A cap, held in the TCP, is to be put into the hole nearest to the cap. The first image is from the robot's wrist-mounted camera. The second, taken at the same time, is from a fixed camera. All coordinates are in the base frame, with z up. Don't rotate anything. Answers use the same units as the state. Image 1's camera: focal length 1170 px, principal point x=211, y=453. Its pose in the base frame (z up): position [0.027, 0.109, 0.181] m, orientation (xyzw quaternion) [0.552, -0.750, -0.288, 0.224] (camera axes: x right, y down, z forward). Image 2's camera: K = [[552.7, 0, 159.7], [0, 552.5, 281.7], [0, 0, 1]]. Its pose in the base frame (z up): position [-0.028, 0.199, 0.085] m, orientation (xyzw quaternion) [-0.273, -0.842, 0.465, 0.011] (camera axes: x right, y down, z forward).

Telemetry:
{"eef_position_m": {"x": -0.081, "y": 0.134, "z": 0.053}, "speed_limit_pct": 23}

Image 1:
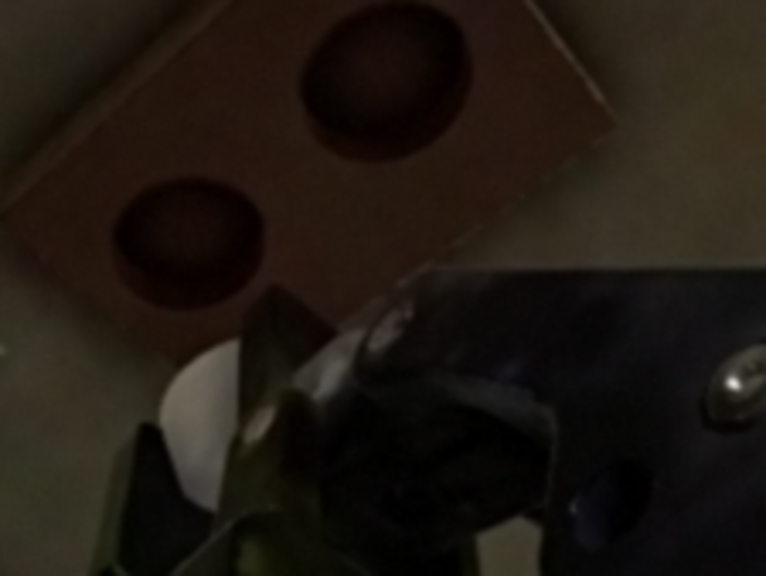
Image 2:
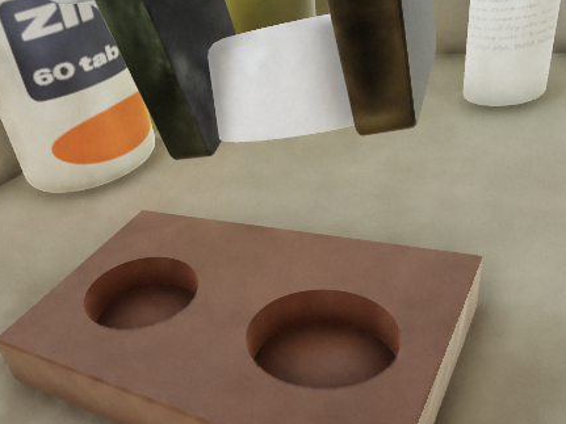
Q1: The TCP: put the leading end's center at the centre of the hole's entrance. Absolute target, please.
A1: {"x": -0.076, "y": 0.140, "z": 0.017}
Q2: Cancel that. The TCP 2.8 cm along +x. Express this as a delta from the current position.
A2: {"x": 0.028, "y": 0.000, "z": 0.000}
